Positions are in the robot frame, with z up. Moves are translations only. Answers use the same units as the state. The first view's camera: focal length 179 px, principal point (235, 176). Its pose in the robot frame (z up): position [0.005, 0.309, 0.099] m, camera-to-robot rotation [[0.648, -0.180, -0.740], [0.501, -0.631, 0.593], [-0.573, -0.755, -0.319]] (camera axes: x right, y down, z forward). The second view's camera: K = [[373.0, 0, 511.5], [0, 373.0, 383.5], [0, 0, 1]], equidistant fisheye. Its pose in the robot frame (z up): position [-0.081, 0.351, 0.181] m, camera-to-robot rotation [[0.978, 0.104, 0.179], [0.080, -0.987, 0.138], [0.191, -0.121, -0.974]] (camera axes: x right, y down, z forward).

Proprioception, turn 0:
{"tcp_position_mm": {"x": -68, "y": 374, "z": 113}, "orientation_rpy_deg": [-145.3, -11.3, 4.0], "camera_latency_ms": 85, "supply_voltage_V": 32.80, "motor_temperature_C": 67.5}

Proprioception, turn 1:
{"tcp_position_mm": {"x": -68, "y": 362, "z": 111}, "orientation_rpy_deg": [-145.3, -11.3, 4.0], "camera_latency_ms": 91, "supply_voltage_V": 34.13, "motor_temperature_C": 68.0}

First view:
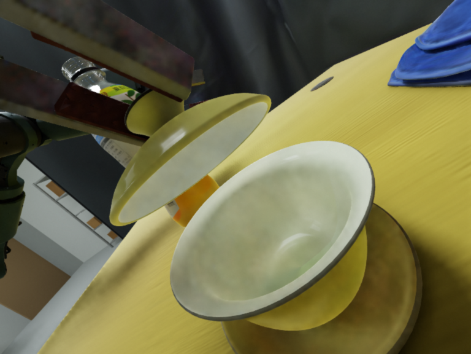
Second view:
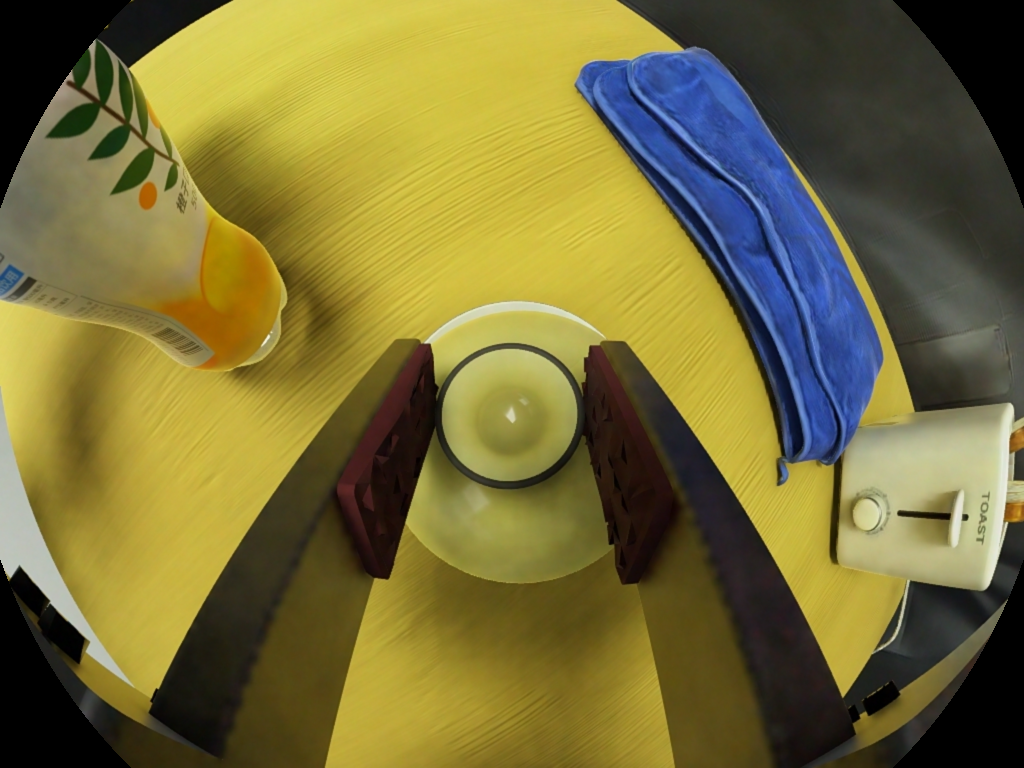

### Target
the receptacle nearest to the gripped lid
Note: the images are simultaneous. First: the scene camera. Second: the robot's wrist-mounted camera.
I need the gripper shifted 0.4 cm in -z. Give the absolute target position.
{"x": -68, "y": 362, "z": 107}
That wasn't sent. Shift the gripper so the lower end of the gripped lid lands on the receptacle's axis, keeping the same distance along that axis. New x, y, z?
{"x": -60, "y": 365, "z": 111}
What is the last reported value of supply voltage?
34.13 V
